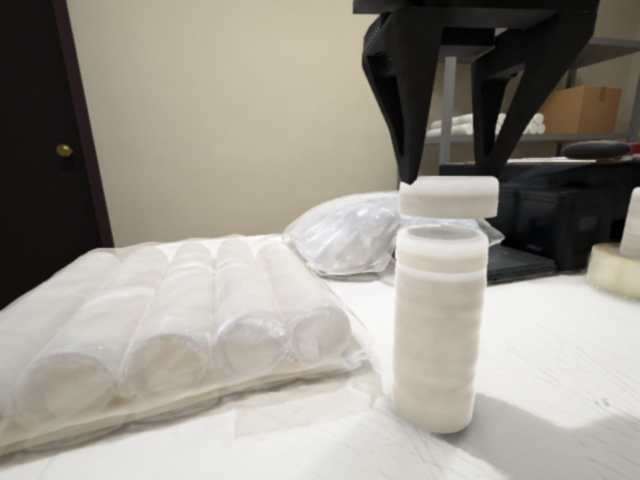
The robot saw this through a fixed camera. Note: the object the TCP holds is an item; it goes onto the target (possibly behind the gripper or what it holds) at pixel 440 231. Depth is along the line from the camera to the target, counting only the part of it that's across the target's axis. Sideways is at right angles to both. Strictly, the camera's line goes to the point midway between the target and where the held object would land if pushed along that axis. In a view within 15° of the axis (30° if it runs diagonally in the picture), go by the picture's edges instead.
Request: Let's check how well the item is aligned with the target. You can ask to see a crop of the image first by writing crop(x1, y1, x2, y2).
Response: crop(340, 110, 530, 300)
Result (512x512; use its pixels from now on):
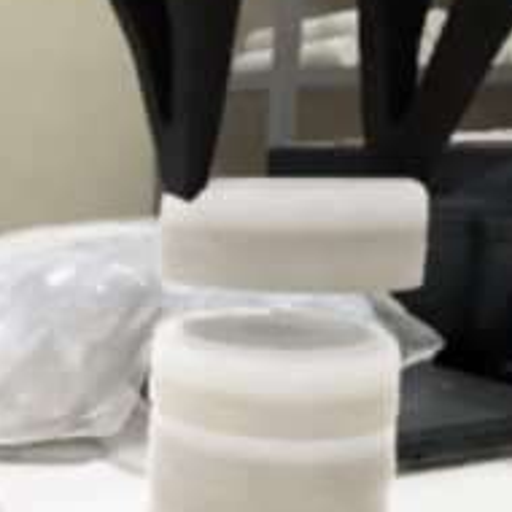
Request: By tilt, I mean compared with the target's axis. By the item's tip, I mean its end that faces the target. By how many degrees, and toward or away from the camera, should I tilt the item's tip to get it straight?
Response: 2.6 degrees, away from the camera.
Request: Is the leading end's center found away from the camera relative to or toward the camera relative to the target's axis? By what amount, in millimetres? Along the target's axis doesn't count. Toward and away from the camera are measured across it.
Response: Can't tell exactly from this view: probably between 12 mm toward and 0 mm. A closer look or another angle would help.
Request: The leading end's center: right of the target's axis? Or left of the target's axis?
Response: right
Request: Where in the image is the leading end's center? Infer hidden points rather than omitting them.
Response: [282, 277]
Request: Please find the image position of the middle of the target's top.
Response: [271, 327]
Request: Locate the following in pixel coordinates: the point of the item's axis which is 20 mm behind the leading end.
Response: [289, 183]
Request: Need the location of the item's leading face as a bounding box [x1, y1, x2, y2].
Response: [157, 264, 421, 294]
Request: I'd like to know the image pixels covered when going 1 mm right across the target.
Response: 4.7
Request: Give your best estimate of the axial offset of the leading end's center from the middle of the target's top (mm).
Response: 12 mm
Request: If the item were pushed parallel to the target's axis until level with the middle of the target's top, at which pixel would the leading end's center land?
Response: [278, 332]
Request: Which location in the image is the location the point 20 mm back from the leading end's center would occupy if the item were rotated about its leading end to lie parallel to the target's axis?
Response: [288, 183]
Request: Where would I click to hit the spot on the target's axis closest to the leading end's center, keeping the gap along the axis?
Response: [275, 273]
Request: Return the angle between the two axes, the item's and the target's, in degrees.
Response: 2.6°
